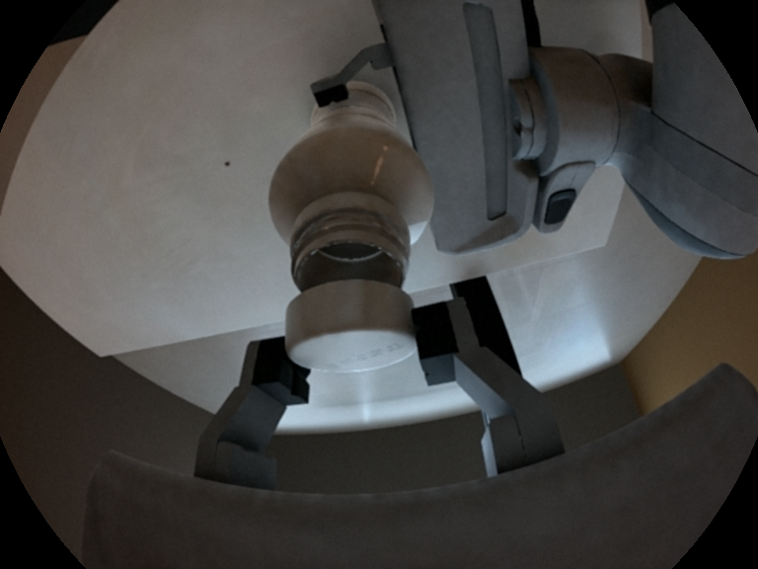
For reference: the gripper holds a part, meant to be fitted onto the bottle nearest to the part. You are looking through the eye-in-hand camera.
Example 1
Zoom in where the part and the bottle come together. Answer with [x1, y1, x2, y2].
[220, 190, 430, 400]
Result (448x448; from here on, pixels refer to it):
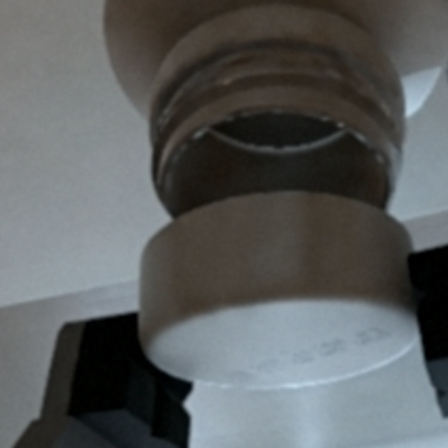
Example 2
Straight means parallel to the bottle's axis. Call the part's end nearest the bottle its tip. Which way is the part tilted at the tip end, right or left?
Left
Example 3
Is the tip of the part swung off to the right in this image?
No.
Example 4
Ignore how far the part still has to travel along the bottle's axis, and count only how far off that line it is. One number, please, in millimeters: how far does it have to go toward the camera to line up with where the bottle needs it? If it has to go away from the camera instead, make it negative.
+8 mm
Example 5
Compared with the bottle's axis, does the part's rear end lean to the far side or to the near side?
far side
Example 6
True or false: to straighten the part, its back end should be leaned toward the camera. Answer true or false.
true
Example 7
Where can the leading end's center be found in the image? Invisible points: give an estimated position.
(277, 266)
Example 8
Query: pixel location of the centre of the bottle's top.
(277, 197)
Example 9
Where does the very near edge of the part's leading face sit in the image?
(278, 189)
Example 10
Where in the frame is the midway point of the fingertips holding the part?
(285, 298)
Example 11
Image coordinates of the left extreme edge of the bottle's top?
(158, 197)
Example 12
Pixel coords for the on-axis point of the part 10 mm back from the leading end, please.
(282, 332)
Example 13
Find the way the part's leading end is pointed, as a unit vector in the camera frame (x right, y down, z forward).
[-0.12, -0.84, 0.53]
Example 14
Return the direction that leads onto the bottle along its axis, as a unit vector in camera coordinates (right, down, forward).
[-0.07, -0.75, 0.66]
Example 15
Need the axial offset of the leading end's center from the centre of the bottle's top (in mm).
6
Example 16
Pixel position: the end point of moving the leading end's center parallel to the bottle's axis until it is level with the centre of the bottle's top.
(277, 232)
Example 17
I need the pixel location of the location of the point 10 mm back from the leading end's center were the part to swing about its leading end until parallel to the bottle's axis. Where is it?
(278, 327)
